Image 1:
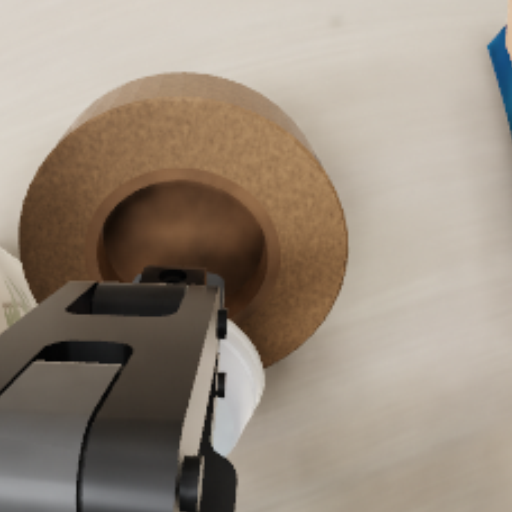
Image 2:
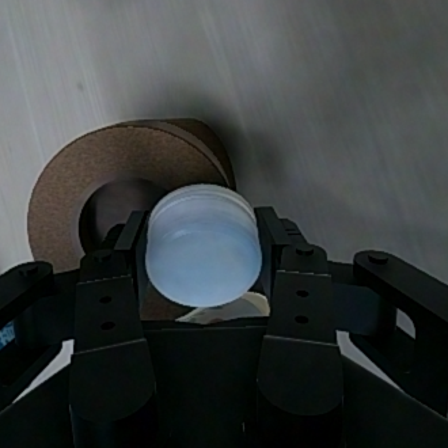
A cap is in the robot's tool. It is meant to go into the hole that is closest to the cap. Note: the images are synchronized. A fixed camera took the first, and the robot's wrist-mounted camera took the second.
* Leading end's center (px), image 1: (191, 365)
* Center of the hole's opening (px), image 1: (182, 259)
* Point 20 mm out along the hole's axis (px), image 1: (179, 300)
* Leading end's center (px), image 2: (202, 229)
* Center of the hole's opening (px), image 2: (132, 230)
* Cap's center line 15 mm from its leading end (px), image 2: (203, 256)
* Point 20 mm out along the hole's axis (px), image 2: (123, 249)
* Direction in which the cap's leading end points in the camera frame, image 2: [-0.03, -0.48, 0.88]
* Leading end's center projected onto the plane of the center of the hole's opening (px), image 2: (202, 223)
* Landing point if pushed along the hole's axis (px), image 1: (192, 347)
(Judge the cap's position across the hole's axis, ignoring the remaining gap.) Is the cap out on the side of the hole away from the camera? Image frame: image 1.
Yes
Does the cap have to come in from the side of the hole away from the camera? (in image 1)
Yes
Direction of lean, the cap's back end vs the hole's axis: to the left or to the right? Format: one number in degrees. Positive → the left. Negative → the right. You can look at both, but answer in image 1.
19
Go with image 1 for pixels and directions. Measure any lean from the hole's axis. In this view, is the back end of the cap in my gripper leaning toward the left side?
Yes
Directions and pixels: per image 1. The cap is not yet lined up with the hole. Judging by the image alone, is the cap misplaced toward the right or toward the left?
Toward the right
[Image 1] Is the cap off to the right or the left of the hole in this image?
The right
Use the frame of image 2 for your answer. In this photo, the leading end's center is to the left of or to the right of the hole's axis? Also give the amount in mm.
26.2 mm right
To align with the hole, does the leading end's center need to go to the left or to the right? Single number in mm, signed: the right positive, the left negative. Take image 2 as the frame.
-26.2
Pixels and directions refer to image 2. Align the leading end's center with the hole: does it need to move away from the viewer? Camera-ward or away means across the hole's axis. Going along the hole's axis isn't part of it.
Yes
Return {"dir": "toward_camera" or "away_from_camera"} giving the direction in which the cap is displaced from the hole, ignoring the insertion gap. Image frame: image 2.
{"dir": "toward_camera"}
